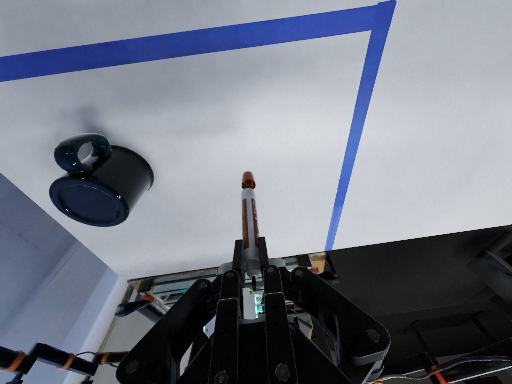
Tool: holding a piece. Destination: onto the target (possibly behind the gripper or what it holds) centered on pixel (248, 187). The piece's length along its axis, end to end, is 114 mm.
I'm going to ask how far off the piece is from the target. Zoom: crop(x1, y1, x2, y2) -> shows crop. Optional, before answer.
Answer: crop(200, 140, 300, 240)
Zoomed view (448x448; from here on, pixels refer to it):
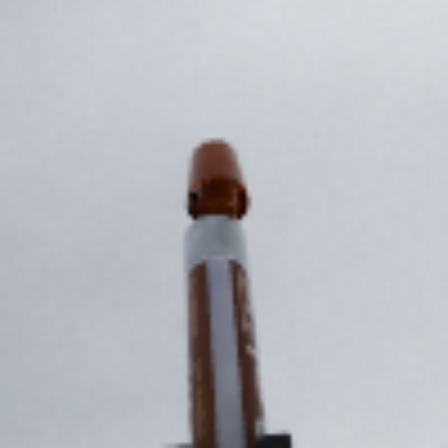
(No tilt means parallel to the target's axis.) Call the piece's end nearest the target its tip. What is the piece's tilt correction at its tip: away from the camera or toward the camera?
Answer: The tip needs 4° away from the camera.
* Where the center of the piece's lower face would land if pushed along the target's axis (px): x=214, y=230
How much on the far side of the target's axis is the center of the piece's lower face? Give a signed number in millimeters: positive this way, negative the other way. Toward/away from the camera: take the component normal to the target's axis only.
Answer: 5.6
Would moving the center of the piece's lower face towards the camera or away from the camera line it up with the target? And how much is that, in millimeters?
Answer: 5.6 mm towards
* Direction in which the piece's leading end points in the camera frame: [-0.08, -0.66, 0.74]
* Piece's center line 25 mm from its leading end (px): x=219, y=303
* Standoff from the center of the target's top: 3.3 mm
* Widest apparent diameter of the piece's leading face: 63 px
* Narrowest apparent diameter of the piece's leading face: 46 px
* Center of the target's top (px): x=219, y=214
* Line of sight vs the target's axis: 36 deg
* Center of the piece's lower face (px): x=214, y=238
